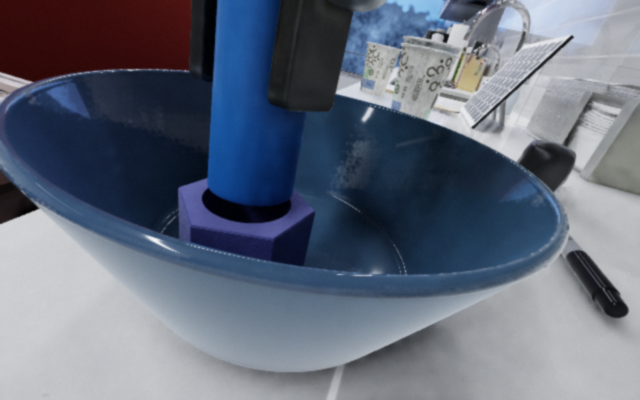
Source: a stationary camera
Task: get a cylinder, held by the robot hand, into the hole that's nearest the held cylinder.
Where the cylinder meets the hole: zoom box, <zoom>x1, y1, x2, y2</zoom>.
<zoom>120, 0, 480, 360</zoom>
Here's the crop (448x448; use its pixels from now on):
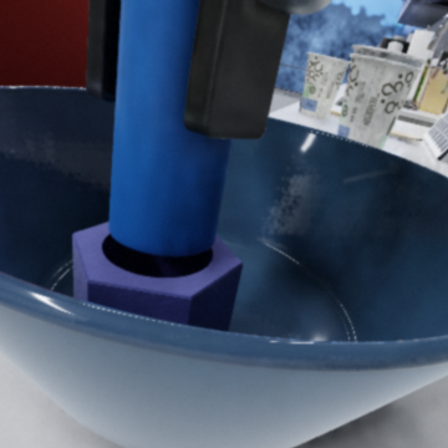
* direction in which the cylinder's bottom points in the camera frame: [-0.20, 0.89, 0.40]
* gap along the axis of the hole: 2.7 mm
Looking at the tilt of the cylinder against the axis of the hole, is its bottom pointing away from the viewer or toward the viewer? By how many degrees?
toward, 3 degrees
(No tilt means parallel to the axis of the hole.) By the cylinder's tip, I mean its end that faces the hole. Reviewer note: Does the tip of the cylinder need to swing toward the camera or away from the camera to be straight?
The tip needs to swing 3° away from the camera.
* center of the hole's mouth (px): [159, 247]
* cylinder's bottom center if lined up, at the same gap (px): [160, 239]
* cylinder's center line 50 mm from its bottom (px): [186, 40]
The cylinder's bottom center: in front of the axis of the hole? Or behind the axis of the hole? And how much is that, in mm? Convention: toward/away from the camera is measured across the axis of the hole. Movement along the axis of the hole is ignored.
behind, 3.9 mm
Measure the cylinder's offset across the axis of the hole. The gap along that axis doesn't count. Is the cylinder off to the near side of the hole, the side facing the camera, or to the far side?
far
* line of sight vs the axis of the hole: 61 degrees
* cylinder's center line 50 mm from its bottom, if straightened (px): [183, 39]
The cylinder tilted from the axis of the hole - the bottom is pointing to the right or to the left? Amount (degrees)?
left, 1 degree
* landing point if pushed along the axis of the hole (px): [162, 241]
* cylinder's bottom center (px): [163, 233]
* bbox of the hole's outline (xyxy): [102, 223, 212, 277]
